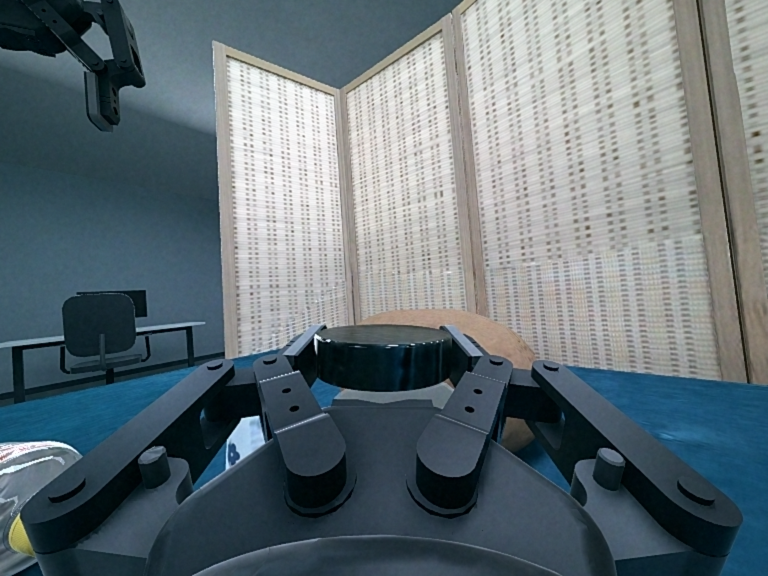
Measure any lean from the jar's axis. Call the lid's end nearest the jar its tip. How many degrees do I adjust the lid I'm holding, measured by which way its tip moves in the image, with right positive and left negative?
5°
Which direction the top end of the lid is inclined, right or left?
It is inclined to the right.
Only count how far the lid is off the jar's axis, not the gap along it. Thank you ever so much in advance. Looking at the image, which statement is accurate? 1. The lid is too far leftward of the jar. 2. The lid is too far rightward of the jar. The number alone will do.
1
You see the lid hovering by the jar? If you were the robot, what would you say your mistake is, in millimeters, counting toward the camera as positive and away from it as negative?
-3 mm
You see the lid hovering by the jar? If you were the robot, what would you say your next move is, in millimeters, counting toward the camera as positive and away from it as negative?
+3 mm
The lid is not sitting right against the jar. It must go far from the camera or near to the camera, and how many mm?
Near to the camera, by 3 mm.
